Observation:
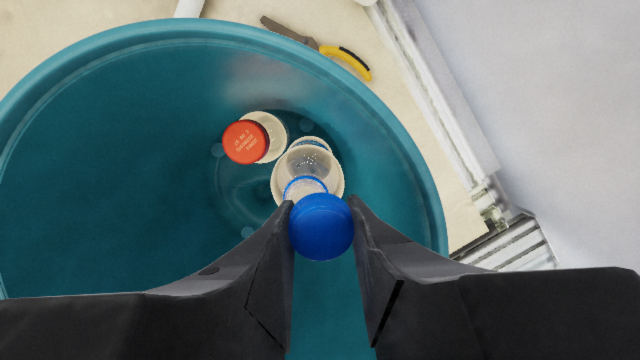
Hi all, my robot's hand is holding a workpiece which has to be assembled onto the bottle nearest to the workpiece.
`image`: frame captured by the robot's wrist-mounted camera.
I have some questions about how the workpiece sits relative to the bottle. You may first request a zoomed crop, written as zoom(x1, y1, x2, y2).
zoom(240, 150, 350, 260)
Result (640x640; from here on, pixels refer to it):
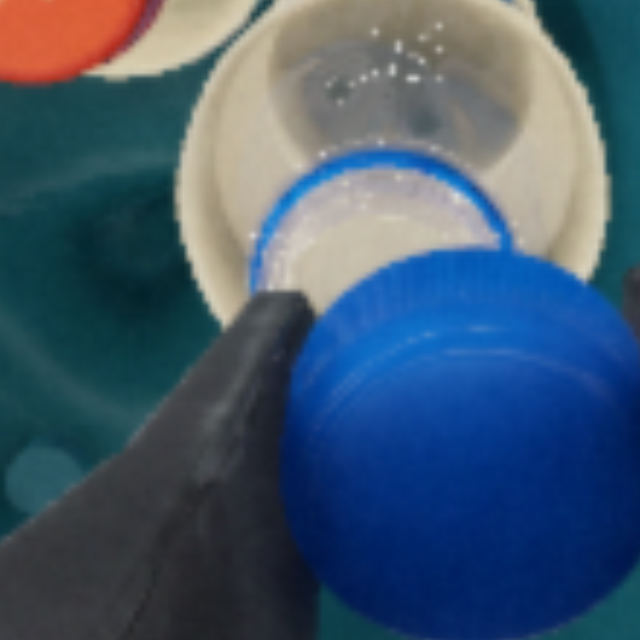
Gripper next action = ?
Swing the workpiece's rear end 8° to the near side, pivoting on its leading end. Shift the workpiece 8.3 mm left and 2.2 mm to the far side. Then push it straight on.
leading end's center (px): (470, 413)
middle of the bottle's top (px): (381, 315)
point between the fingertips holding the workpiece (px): (463, 257)
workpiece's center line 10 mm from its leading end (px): (473, 475)
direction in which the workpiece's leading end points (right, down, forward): [-0.02, -0.34, 0.94]
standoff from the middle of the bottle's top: 35.8 mm
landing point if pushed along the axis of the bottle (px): (461, 296)
